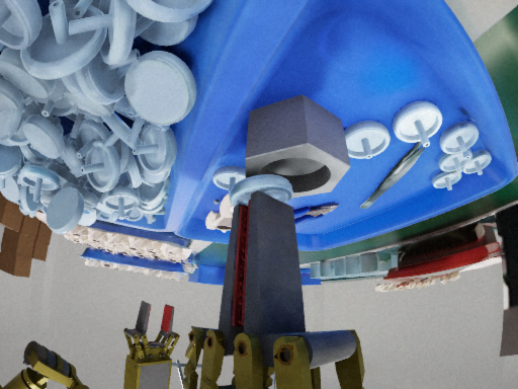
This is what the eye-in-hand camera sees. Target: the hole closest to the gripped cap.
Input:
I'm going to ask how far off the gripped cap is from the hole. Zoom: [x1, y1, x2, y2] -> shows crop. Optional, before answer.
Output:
[170, 40, 420, 290]
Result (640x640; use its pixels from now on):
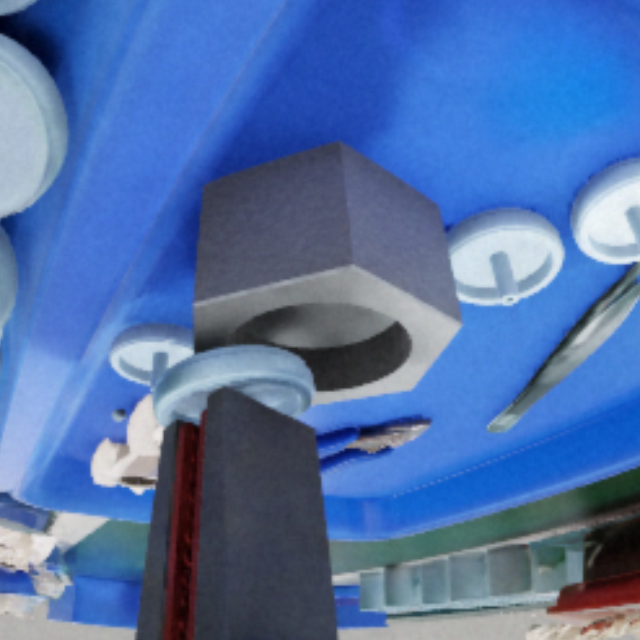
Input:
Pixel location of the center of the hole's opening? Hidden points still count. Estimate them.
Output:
(319, 353)
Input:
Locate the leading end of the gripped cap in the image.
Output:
(231, 381)
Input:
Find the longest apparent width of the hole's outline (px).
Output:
186
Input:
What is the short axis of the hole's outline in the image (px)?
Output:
89
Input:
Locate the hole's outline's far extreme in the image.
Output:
(313, 391)
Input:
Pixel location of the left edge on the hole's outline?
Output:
(225, 353)
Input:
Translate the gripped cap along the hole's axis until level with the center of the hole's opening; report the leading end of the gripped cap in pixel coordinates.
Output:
(232, 357)
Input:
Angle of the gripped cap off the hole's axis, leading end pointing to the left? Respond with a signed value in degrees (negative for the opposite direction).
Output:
+10
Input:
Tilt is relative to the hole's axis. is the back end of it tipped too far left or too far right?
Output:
right
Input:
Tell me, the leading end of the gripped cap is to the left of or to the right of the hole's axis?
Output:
Left
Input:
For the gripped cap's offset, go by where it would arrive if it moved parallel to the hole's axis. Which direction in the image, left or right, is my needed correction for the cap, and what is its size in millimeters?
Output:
Right, 17.7 mm
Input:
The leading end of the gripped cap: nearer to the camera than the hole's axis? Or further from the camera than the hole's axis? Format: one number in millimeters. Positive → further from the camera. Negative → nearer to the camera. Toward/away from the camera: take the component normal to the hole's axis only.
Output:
+2.0
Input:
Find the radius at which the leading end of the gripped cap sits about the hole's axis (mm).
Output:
17.8
